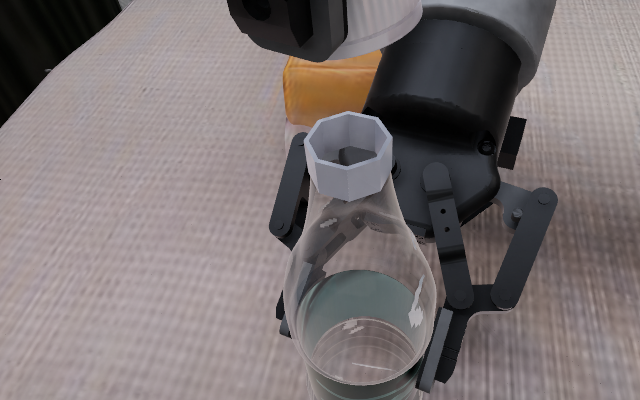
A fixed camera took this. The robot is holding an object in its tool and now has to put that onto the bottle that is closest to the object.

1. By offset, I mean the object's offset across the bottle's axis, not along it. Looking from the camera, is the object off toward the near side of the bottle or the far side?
Near side

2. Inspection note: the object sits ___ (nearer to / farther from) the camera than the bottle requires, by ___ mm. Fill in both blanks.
Nearer to, 2.0 mm

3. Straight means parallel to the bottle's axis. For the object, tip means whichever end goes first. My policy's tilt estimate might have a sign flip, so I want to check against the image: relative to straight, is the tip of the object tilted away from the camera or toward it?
The tip is tilted toward the camera.

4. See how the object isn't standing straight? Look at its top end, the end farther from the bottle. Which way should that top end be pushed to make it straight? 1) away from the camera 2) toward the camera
2

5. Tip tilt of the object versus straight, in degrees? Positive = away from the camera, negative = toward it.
-5°

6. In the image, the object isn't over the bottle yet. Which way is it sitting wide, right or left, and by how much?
Right, 3.7 mm

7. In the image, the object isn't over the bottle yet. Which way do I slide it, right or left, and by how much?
Left, 3.7 mm

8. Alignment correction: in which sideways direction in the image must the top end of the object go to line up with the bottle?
Right

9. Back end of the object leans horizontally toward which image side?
Left
